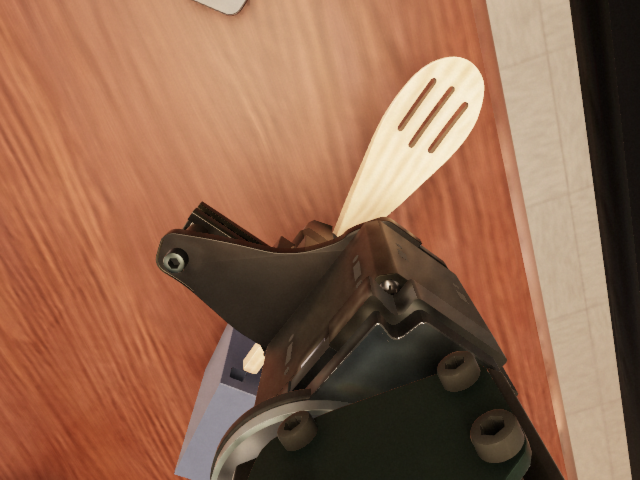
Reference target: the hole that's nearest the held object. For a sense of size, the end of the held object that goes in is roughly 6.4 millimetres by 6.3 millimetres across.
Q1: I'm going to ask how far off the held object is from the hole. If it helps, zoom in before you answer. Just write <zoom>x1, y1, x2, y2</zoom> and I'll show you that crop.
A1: <zoom>200, 340, 300, 440</zoom>
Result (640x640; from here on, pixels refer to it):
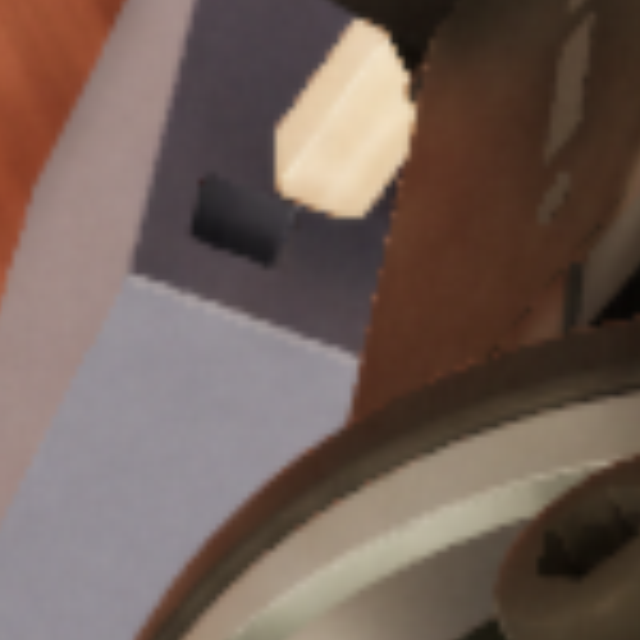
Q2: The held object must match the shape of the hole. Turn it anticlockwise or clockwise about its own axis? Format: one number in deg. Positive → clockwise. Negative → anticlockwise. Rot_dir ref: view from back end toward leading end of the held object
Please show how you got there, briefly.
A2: Across its leading end, its midline runs from [272, 163] to [355, 197]
Matched to the hole, that would run from [272, 159] to [354, 201]
So it's rolled about 8° anticlockwise
=> 8
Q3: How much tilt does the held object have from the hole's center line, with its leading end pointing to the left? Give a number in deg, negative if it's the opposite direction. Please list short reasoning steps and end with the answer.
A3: Leading end at [313, 180]
10 mm back along its center line: [392, 72]
If it were straight, that would be at [376, 61]
The difference has a component of 19.3 px to the right
At about 15.45 px/mm, that's 19.3 / 15.45 = 1.2 mm
Its back end leans asin(1.2 / 10) = 7° that way, so its leading end points to the left
=> 7
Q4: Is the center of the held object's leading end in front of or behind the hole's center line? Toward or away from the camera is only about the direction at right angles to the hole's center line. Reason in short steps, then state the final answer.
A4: Leading end at [313, 180], hole at [246, 222]
Gap along the axis ≈ 3.1 mm
Pushed straight in, it lands at [295, 216]
Its miss has a component of 27.7 px away from the viewer
Scale that way ≈ 9.09 px/mm
Offset = 27.7 / 9.09 = 3.0 mm
=> Behind
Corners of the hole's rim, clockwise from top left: [203, 171], [301, 208], [290, 275], [188, 237]
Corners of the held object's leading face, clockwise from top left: [272, 133], [354, 167], [355, 228], [271, 194]
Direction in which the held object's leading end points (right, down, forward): [-0.55, 0.78, 0.30]
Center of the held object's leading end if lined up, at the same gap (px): [264, 186]
